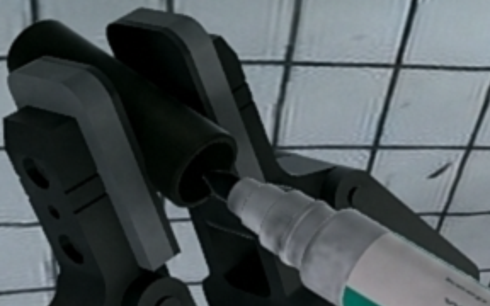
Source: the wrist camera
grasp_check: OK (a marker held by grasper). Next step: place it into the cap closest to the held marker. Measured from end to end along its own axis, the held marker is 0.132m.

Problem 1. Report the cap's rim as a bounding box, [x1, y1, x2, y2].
[178, 141, 233, 202]
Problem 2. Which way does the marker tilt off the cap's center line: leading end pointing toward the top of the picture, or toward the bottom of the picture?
down
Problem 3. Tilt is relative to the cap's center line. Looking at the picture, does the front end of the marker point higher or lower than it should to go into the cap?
lower
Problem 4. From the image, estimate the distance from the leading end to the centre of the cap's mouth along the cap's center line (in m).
0.001 m
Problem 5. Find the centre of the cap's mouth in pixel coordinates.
(206, 172)
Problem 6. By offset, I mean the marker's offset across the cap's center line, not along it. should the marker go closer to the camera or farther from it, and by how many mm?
farther from the camera, 2 mm
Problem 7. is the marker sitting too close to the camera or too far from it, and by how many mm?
too close to the camera, 2 mm
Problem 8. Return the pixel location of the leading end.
(205, 173)
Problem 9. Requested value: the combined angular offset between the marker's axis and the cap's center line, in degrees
4.5 deg
